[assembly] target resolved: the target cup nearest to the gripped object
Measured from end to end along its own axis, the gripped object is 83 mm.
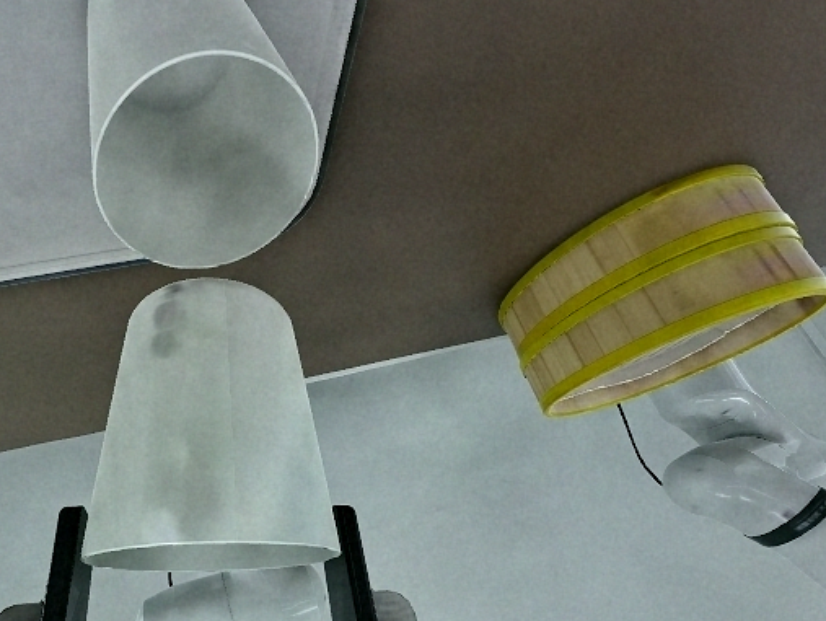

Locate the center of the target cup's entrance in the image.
(209, 184)

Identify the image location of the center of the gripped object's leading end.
(211, 327)

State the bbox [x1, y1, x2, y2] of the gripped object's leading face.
[135, 273, 285, 366]

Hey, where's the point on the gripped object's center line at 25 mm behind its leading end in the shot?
(211, 389)

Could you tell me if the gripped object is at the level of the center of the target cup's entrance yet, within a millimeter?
No

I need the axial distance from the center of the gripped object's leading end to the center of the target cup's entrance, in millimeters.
39.7

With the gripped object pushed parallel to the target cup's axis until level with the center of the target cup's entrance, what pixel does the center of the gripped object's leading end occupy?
(187, 240)

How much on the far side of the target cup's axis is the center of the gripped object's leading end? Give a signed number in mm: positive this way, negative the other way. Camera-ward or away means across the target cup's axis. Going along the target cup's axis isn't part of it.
20.3

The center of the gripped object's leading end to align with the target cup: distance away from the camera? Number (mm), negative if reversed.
-20.3

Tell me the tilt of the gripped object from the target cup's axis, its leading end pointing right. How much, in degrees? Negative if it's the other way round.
12

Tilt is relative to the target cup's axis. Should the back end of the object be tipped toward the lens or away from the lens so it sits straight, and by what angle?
Away from the lens, 3°

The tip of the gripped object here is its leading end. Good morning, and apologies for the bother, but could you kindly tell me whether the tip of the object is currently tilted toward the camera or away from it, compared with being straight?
Away
